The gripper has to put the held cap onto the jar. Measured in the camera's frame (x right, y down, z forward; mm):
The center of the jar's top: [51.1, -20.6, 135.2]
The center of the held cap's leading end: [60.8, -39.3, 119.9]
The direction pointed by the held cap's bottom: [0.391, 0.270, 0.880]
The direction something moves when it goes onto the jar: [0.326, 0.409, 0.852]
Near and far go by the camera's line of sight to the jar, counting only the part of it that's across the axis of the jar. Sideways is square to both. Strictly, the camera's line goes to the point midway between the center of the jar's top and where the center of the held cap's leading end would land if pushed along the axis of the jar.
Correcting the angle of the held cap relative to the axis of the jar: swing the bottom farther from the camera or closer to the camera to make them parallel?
closer
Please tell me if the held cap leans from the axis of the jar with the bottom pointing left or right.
right
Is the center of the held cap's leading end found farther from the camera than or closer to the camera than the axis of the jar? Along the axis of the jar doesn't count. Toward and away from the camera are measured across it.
farther
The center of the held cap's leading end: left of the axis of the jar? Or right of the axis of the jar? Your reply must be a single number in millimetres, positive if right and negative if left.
13.5
